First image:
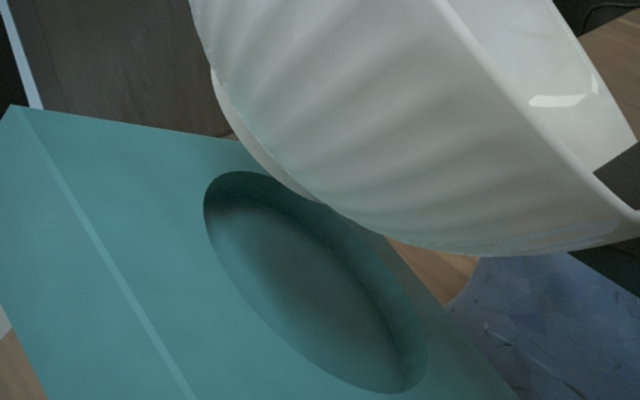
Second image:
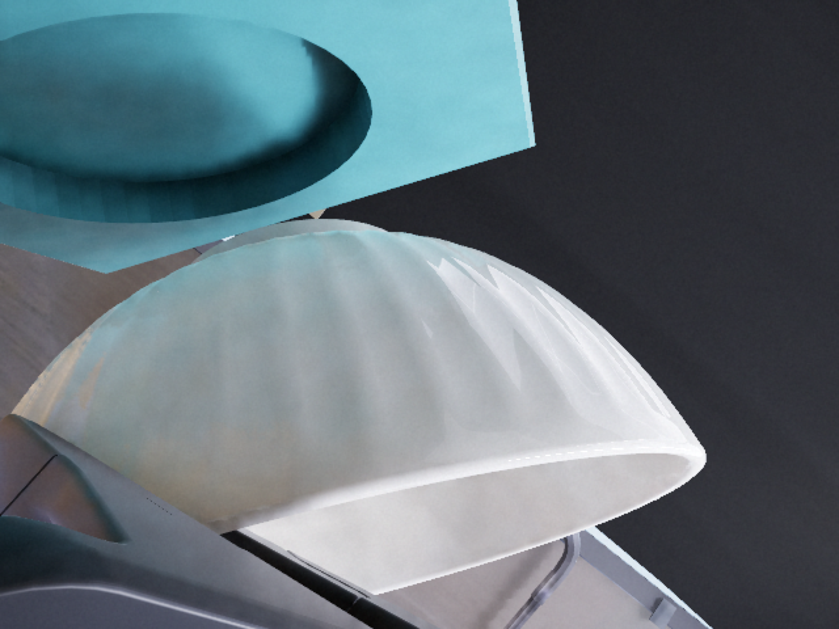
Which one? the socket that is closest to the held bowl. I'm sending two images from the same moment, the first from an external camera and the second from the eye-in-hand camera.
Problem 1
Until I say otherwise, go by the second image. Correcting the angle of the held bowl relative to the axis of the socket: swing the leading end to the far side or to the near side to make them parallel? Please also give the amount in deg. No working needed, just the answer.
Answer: Near side, 15°
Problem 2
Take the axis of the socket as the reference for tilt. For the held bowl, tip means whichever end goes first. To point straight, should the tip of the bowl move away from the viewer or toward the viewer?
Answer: toward
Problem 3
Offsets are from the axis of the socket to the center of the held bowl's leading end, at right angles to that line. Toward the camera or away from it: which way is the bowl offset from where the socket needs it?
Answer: Away
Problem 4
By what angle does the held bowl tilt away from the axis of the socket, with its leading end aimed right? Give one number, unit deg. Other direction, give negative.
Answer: +1
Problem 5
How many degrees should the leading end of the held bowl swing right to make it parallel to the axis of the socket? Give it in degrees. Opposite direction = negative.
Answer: -1
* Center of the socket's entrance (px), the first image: (322, 270)
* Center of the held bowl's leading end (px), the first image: (291, 117)
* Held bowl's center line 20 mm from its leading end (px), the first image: (343, 74)
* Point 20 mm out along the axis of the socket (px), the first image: (369, 222)
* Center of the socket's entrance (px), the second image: (172, 146)
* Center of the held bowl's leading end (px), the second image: (298, 289)
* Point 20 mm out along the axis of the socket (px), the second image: (188, 242)
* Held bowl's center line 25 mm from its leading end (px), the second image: (317, 385)
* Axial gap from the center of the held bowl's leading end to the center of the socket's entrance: 24.9 mm
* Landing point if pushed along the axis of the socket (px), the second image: (279, 192)
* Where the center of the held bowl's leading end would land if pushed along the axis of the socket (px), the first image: (240, 179)
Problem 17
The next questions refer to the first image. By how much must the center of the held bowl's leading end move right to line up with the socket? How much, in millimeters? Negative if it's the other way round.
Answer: +35.2
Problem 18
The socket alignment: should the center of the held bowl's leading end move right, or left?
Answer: Right
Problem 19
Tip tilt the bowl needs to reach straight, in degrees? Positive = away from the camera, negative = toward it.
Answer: -11°
